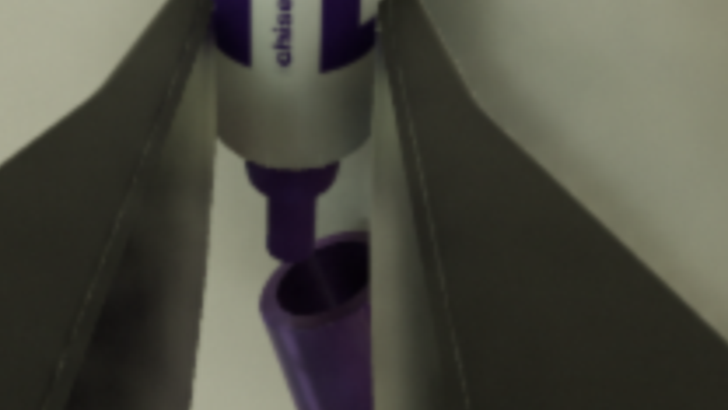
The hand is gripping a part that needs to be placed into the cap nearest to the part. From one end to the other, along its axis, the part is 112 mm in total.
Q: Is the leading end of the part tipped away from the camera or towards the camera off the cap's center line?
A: away
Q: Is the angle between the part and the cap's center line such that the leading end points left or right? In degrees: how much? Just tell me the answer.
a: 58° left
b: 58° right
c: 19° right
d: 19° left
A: d
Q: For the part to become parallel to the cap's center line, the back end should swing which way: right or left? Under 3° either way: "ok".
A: left
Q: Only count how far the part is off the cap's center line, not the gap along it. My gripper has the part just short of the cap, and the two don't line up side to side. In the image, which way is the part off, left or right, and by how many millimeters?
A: Left, 2.6 mm
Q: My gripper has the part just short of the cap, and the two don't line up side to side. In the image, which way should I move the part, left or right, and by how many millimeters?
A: Right, 2.6 mm
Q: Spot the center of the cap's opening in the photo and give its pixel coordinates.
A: (326, 277)
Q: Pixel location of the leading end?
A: (290, 259)
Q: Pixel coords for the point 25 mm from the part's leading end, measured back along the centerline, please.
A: (294, 63)
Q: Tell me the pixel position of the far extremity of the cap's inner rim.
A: (314, 250)
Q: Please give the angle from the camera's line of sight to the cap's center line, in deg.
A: 58°
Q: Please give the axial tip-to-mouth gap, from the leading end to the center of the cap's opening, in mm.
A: 3.5 mm
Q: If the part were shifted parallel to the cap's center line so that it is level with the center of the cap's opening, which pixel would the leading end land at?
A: (303, 287)
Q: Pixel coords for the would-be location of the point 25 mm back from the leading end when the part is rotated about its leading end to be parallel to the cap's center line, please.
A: (195, 51)
